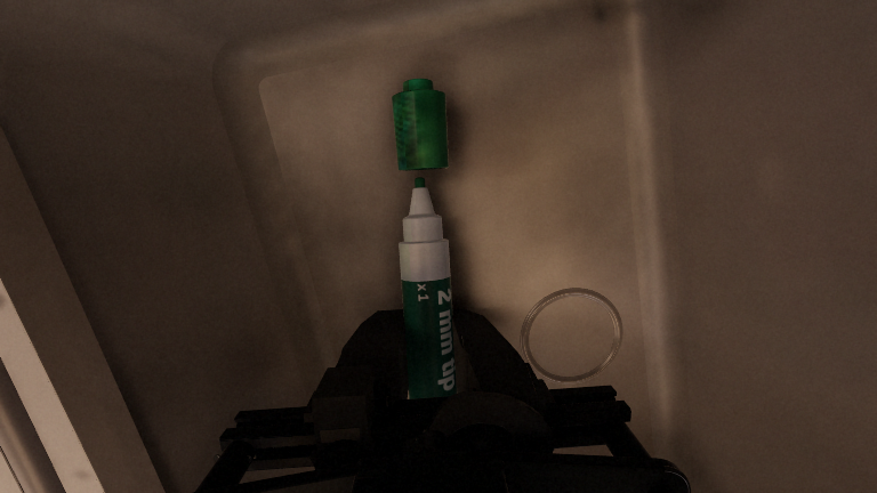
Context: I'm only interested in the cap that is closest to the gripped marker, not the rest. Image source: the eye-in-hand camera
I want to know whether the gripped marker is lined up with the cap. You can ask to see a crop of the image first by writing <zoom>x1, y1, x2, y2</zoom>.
<zoom>380, 150, 500, 270</zoom>
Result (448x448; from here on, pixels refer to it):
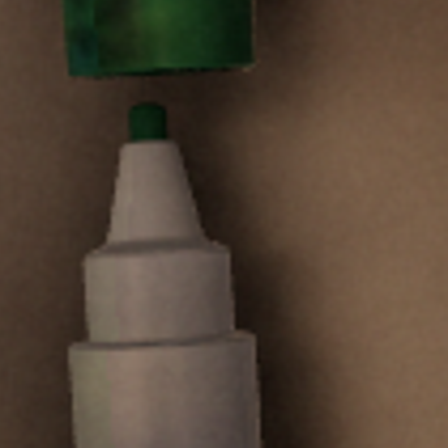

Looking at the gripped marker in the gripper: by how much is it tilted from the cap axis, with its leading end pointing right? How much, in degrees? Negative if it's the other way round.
+1

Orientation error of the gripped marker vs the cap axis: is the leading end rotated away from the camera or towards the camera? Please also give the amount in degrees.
away, 7 degrees

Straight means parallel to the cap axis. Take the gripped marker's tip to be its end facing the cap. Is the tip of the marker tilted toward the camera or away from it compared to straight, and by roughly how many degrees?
Away from the camera, 7°
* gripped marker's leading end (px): (147, 104)
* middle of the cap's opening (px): (162, 73)
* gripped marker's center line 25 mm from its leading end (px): (163, 371)
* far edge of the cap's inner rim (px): (162, 75)
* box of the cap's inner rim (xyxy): [84, 68, 241, 78]
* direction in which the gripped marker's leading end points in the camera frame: [-0.06, -1.00, -0.08]
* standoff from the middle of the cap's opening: 2.6 mm
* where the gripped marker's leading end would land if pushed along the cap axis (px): (144, 75)
